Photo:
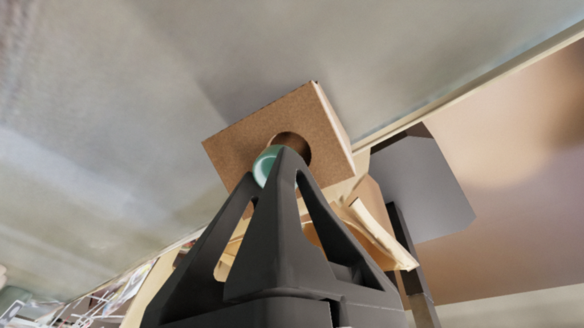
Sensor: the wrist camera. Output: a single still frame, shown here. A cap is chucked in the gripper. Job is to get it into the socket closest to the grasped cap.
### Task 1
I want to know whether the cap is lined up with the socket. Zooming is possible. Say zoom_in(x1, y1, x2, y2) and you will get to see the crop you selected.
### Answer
zoom_in(230, 110, 330, 210)
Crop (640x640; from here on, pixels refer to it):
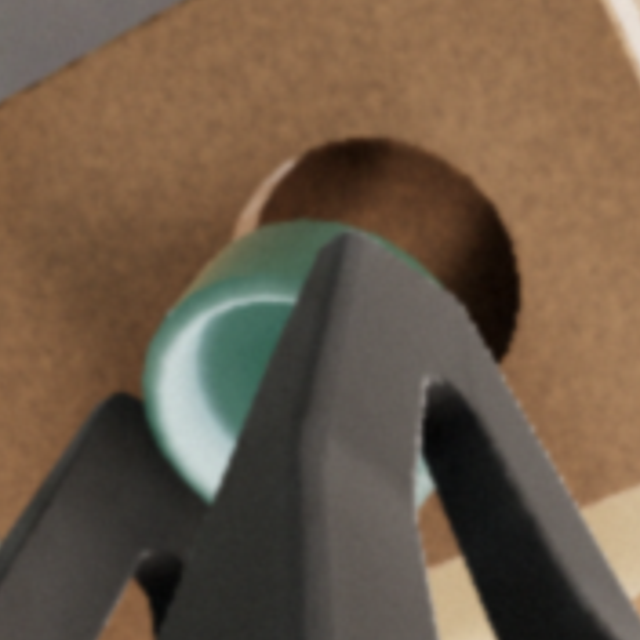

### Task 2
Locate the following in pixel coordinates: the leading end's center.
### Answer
[326, 355]

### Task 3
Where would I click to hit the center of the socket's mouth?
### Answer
[370, 288]

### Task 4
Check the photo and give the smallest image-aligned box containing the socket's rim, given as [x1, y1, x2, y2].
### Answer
[227, 137, 520, 433]

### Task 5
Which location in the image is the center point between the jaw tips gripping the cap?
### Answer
[271, 351]

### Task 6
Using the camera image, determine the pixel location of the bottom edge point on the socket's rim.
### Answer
[371, 432]

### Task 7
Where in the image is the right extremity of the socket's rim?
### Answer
[520, 295]

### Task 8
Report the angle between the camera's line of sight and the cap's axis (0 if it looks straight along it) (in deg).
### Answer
34 deg

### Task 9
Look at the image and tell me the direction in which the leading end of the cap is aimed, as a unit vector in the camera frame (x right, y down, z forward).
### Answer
[0.24, -0.48, 0.84]

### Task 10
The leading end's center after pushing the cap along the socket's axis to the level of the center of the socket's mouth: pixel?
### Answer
[350, 333]

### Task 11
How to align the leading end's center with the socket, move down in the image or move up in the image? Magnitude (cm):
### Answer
up, 0.47 cm

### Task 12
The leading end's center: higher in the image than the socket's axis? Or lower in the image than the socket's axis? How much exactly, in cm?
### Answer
lower, 0.47 cm

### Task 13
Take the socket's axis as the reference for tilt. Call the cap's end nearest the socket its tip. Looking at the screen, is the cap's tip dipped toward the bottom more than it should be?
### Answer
No

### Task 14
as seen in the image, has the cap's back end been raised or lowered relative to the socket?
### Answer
it's been lowered.
